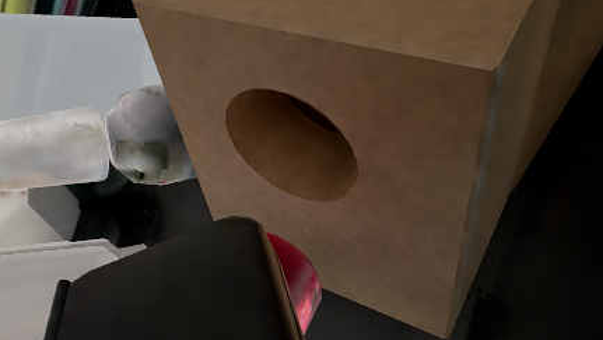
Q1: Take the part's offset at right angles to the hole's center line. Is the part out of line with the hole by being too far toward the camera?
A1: No
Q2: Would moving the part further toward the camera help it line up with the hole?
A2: Yes
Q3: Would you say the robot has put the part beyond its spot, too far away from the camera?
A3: Yes
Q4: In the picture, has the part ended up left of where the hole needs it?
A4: No
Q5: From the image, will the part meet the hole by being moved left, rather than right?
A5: Yes
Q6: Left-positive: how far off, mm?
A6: -6.7 mm
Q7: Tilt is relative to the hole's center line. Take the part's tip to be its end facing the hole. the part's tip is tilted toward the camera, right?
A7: no
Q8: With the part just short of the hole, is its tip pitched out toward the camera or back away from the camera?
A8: Back away from the camera
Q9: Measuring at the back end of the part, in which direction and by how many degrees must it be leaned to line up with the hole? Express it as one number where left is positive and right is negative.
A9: -3°
